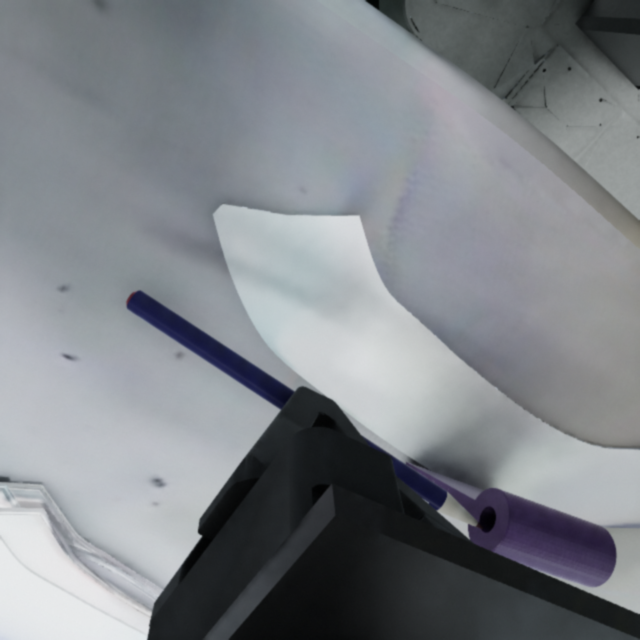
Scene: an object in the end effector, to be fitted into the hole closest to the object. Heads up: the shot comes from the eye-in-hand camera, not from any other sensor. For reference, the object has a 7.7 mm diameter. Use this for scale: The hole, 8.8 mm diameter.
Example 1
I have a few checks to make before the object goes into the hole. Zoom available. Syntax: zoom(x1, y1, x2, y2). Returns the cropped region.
zoom(390, 480, 500, 590)
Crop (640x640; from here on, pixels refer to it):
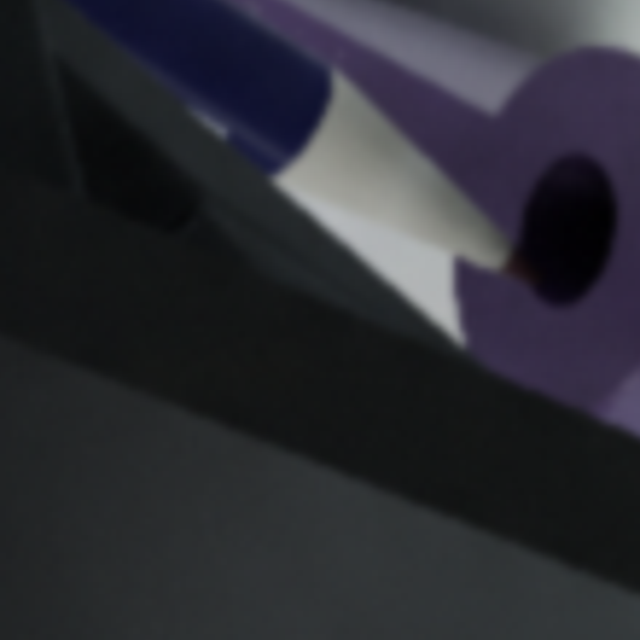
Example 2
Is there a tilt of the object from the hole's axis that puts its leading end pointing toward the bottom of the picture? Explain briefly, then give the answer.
Leading end at (542, 282)
20 mm back along its center line: (260, 97)
If it were straight, that would be at (253, 185)
The difference has a component of 85.4 px toward the top of the picture
At about 18.02 px/mm, that's 85.4 / 18.02 = 4.7 mm
Its back end leans asin(4.7 / 20) = 14° that way, so its leading end points toward the bottom of the picture
So: Yes
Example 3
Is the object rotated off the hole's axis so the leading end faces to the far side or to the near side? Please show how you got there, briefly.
If it were straight, the object would be seen about 54° from end-on
It's seen about 63° from end-on
Its back end leans 63 - 54 = 9° to the far side, so its leading end points to the near side
So: Near side
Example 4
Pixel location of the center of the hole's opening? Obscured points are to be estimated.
(567, 229)
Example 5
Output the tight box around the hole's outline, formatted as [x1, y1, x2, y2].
[519, 153, 616, 306]
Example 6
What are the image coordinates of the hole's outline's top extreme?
(585, 153)
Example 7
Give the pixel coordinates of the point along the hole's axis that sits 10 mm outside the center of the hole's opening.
(425, 180)
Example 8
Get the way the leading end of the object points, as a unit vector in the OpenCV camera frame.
[0.83, 0.55, 0.05]
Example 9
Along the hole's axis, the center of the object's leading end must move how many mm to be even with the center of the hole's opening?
0.5 mm
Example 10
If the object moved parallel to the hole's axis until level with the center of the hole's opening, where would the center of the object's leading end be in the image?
(549, 284)
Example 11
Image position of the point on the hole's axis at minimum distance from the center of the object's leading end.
(560, 226)
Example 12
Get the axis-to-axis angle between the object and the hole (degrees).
16°
